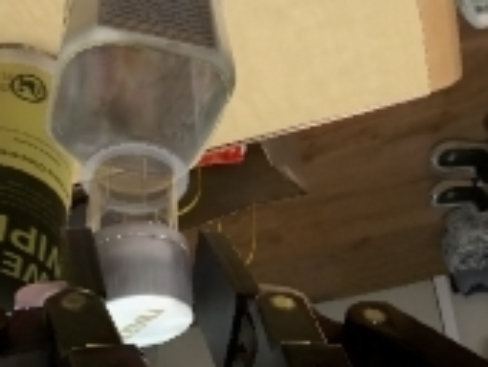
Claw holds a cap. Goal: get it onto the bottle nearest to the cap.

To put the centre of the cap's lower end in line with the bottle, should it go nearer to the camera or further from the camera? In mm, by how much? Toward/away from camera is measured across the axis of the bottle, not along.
0.3 mm further
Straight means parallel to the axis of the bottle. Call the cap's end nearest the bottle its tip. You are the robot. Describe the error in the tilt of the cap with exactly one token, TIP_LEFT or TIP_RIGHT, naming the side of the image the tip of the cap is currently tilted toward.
TIP_LEFT
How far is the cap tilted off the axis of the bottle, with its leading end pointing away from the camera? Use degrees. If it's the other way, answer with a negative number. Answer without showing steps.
-2
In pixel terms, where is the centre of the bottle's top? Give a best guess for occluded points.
[132, 233]
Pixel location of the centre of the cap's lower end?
[131, 254]
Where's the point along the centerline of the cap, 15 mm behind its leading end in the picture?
[136, 301]
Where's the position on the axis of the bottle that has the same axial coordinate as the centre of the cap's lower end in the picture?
[131, 255]
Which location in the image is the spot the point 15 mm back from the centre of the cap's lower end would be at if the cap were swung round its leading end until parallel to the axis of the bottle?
[128, 300]
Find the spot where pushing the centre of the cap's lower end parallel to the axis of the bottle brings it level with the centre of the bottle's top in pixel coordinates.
[132, 232]
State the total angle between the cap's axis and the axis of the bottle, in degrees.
8
